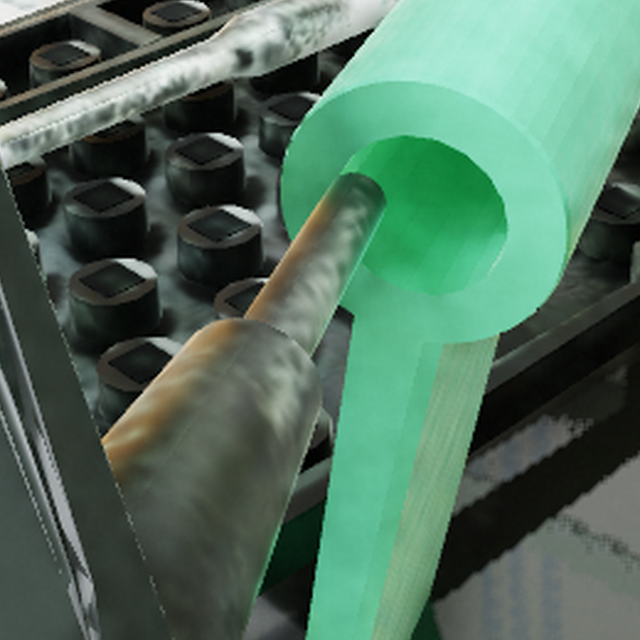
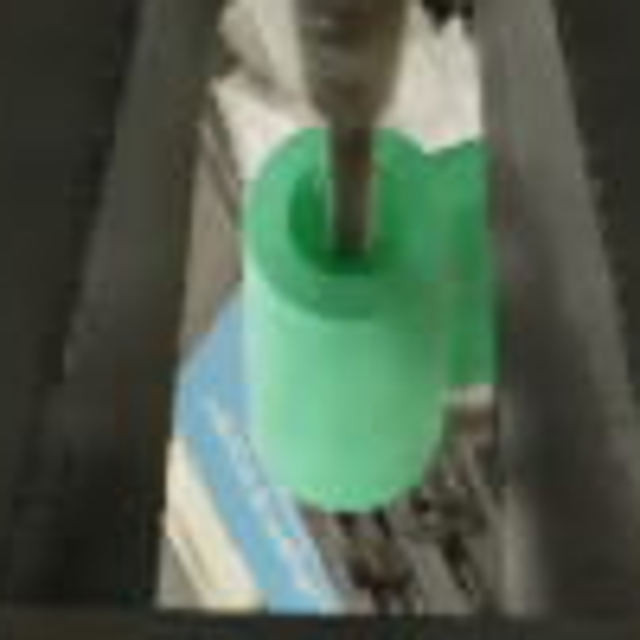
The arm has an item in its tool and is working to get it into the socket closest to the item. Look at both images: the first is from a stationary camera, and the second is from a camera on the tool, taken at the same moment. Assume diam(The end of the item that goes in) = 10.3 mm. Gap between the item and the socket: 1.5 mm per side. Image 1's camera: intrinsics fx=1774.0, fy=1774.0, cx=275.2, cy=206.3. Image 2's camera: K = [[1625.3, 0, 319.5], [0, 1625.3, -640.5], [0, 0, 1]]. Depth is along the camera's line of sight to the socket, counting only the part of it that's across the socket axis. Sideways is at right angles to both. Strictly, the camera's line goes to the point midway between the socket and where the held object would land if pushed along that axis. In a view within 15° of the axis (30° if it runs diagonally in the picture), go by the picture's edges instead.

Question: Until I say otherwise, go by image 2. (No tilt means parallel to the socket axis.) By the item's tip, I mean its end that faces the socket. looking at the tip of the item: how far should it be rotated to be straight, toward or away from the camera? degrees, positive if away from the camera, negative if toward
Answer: +3°

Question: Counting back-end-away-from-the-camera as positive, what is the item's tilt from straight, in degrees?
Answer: 3 degrees

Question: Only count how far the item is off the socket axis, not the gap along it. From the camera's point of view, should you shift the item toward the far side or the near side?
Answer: The far side
